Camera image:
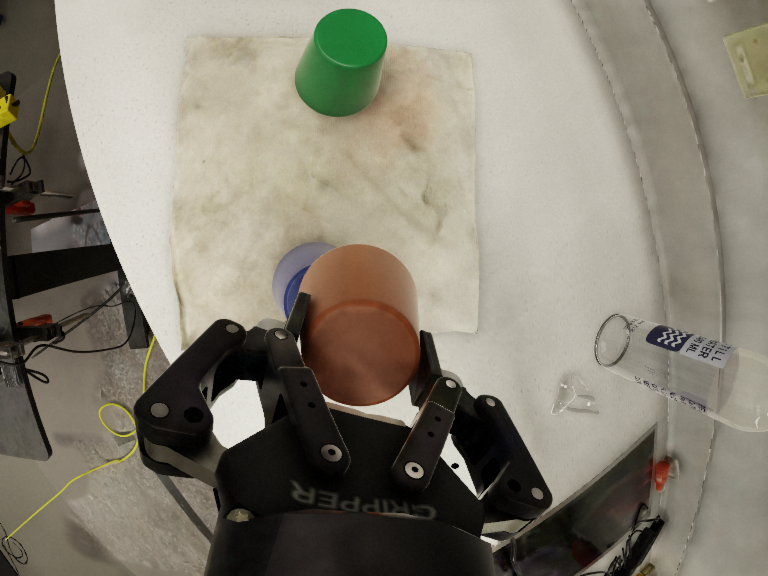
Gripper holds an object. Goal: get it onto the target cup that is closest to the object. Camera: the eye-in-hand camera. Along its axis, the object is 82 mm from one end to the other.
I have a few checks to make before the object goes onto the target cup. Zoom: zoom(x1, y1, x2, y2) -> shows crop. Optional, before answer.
zoom(270, 170, 500, 400)
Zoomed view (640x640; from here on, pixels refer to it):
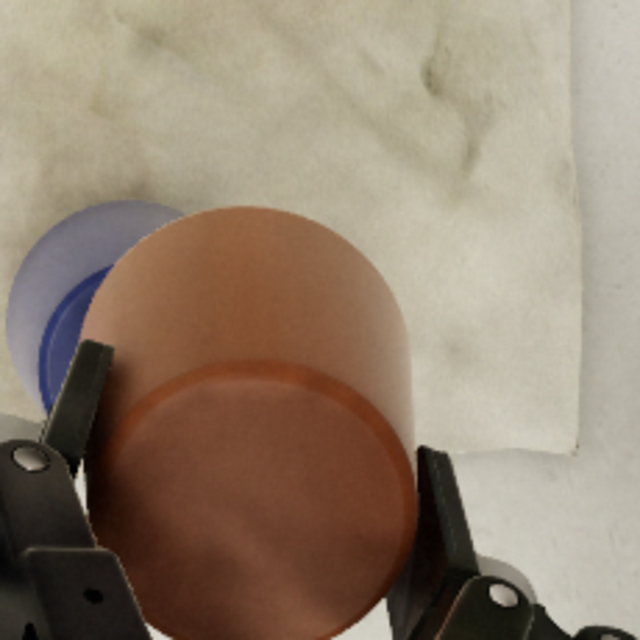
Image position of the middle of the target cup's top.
(149, 370)
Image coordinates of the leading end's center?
(244, 370)
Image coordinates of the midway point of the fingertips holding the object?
(254, 429)
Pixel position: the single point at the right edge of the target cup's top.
(257, 366)
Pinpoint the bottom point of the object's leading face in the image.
(246, 520)
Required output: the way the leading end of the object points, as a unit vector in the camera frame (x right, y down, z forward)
[-0.09, -0.26, 0.96]
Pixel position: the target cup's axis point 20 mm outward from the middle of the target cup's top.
(156, 387)
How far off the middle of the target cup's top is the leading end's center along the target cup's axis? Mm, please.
Unclear from nearly end-on: probably 0 to 26 mm. A look from the side would settle it.
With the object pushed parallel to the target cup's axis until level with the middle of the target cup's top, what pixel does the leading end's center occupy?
(238, 363)
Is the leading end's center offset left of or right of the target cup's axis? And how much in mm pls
right, 22 mm
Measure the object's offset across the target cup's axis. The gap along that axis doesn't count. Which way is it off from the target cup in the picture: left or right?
Right
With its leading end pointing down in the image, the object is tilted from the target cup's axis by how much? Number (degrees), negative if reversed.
-6
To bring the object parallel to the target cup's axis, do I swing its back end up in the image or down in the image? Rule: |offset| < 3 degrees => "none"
up
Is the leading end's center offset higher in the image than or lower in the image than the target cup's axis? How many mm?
higher, 1 mm
